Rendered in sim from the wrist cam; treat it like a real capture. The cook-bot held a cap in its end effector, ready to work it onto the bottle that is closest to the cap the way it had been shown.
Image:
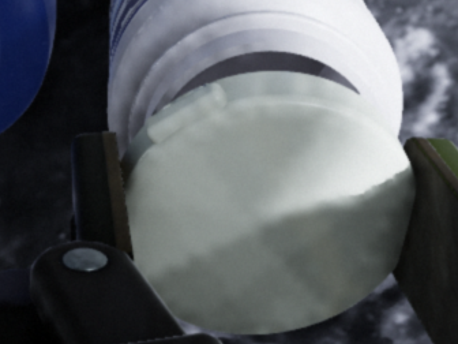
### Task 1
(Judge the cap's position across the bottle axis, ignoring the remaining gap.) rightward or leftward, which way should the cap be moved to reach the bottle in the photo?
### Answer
rightward
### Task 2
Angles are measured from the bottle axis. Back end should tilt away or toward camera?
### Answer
toward
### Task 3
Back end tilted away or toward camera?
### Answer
away
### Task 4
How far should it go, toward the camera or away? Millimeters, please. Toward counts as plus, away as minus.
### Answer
+2 mm
